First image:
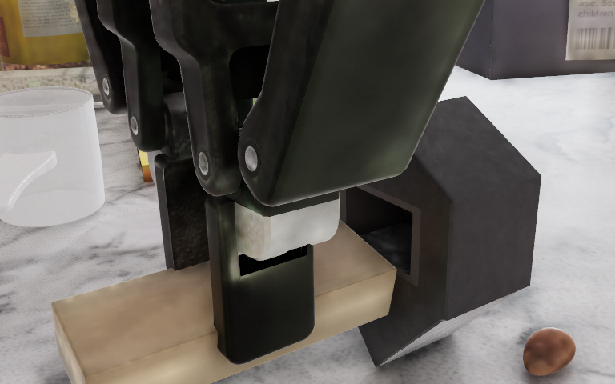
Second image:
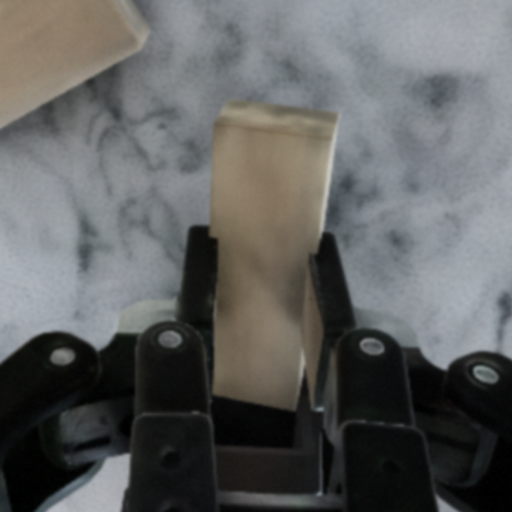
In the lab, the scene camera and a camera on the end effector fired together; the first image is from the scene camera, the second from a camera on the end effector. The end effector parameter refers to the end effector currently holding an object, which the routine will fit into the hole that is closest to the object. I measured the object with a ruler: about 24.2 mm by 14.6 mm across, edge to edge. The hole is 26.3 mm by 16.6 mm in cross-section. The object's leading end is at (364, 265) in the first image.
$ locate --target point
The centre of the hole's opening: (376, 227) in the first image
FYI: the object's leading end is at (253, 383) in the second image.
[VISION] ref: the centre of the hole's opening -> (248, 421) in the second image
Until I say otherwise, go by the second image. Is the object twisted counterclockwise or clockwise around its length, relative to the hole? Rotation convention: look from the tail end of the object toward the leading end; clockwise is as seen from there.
Clockwise
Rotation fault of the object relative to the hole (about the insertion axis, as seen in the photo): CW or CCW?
CW
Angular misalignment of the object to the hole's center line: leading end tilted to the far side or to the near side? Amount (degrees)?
0 degrees
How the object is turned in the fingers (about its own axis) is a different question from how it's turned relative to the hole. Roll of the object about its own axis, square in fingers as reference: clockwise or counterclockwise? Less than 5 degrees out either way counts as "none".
Clockwise
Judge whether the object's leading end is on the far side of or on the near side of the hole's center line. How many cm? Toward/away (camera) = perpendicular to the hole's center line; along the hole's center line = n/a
Far side, 1.1 cm
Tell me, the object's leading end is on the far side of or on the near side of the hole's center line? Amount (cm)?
Far side, 1.1 cm
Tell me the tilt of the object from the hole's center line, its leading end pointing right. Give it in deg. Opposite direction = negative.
0
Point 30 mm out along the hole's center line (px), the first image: (275, 258)
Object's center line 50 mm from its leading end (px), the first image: (184, 325)
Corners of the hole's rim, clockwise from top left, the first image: (345, 182), (412, 212), (410, 275), (346, 239)
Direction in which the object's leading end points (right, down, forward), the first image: [0.84, -0.21, 0.50]
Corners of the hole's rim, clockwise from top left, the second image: (198, 395), (298, 400), (302, 449), (194, 444)
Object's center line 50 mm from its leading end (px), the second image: (268, 220)
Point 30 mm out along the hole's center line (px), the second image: (255, 329)
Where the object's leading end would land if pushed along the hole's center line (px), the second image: (253, 391)
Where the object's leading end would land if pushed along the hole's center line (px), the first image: (373, 262)
